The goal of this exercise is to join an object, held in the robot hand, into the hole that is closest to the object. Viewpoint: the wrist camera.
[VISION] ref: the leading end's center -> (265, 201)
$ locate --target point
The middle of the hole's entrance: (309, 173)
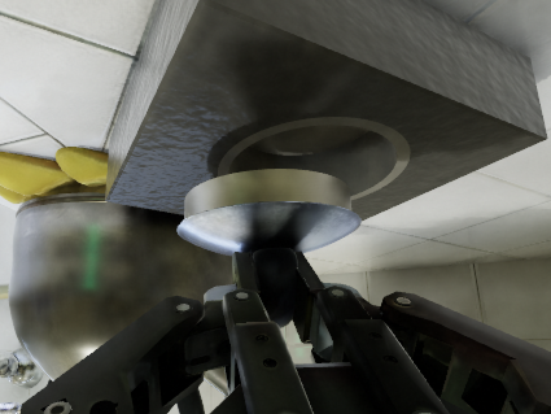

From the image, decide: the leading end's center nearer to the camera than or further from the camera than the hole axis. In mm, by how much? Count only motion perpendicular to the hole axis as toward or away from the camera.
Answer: 18 mm nearer
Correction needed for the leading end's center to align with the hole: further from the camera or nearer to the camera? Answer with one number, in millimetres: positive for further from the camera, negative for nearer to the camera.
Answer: 18
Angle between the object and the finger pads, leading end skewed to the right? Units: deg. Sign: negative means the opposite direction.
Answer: 1
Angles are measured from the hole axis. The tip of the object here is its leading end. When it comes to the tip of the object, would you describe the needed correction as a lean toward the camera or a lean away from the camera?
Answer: Away
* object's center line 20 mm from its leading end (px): (266, 248)
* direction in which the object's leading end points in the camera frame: [-0.01, -0.99, 0.16]
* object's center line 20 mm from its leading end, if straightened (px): (266, 246)
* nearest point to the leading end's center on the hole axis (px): (311, 214)
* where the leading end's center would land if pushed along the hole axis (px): (264, 156)
